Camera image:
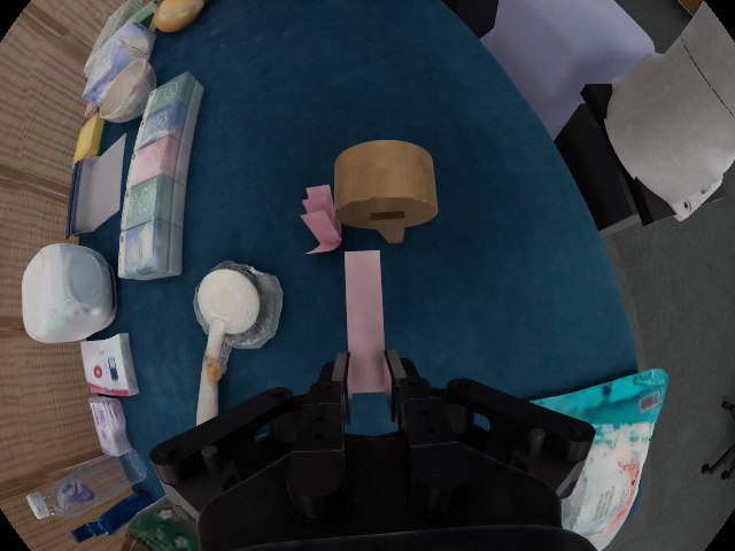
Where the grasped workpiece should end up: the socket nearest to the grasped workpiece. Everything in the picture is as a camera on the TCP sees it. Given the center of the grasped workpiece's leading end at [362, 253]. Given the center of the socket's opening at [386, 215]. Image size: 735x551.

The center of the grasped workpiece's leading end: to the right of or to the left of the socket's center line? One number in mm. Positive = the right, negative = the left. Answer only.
-15

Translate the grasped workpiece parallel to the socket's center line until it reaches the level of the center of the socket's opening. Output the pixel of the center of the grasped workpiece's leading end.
[361, 209]

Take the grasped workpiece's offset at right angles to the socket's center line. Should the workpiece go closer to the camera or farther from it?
Farther

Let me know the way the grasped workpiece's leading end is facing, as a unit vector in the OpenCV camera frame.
[-0.05, -0.98, 0.19]

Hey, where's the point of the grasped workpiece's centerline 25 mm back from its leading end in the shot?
[364, 298]

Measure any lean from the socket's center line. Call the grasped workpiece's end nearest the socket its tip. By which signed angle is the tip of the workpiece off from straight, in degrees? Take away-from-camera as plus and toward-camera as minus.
+4°

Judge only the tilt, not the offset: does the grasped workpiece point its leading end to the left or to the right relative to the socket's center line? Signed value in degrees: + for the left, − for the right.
1

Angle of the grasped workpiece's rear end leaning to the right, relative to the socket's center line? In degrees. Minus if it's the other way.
1
